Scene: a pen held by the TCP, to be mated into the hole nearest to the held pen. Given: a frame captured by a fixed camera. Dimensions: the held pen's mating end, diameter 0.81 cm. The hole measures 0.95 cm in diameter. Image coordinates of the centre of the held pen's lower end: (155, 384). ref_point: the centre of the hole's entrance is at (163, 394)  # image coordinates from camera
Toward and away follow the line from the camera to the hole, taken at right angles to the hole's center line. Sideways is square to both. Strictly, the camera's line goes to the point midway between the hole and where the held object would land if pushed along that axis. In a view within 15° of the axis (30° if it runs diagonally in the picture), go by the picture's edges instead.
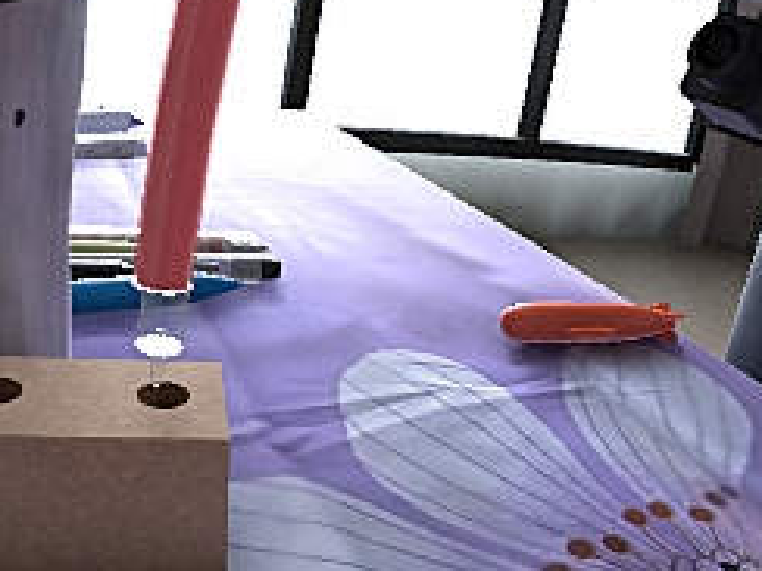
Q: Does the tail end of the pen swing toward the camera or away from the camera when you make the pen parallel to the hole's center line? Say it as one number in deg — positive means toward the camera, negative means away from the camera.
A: +1.0

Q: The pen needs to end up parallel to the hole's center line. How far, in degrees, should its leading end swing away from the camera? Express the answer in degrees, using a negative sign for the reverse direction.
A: +1.0

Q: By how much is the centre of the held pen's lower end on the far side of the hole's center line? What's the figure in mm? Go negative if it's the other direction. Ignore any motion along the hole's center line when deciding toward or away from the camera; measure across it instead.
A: +3.3

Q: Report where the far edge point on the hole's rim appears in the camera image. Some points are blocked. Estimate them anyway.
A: (163, 381)

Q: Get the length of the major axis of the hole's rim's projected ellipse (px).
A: 54 px

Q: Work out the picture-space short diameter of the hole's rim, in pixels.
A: 27 px

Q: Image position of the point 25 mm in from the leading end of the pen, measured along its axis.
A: (170, 249)

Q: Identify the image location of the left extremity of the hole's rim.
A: (136, 394)

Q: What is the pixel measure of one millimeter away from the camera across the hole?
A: 2.9

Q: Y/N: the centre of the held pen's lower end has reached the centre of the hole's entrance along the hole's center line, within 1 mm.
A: Yes

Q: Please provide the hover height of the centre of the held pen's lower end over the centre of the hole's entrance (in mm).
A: 0.1 mm

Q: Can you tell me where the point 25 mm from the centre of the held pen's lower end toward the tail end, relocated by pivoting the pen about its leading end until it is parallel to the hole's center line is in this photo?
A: (159, 249)

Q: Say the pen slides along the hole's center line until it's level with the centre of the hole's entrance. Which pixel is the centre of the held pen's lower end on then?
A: (155, 385)
